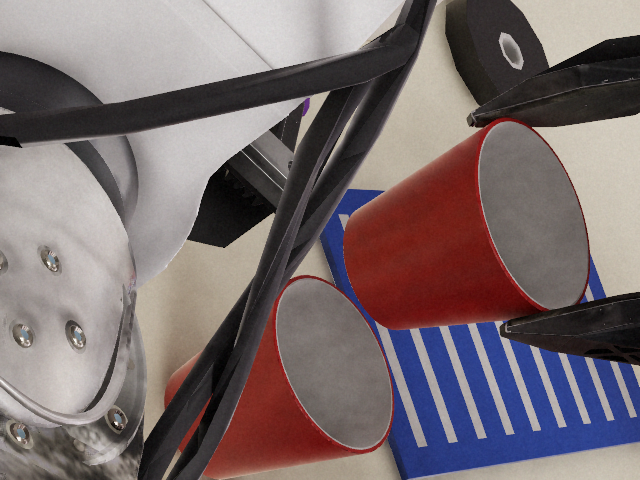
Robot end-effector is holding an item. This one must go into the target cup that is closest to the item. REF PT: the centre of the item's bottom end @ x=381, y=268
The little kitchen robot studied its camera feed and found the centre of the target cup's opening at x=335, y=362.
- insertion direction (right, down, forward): [-0.77, 0.38, 0.52]
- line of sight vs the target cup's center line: 58°
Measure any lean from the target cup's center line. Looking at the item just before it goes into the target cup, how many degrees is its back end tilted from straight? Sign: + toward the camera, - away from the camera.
+3°
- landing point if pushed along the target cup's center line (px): x=299, y=308
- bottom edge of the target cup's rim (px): x=373, y=444
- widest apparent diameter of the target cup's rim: 178 px
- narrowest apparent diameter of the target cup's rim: 94 px
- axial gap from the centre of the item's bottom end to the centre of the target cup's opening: 0.0296 m
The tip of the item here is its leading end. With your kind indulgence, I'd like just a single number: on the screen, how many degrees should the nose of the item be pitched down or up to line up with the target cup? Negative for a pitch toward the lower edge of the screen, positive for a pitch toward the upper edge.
-6°
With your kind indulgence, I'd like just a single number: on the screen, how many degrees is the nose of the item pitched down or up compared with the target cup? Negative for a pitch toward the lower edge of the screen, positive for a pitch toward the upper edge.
+6°
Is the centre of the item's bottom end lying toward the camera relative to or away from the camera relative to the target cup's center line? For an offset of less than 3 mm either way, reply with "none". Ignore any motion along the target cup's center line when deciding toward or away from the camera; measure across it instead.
toward
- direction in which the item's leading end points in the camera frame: [-0.78, 0.28, 0.56]
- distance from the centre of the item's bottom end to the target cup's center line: 0.0189 m
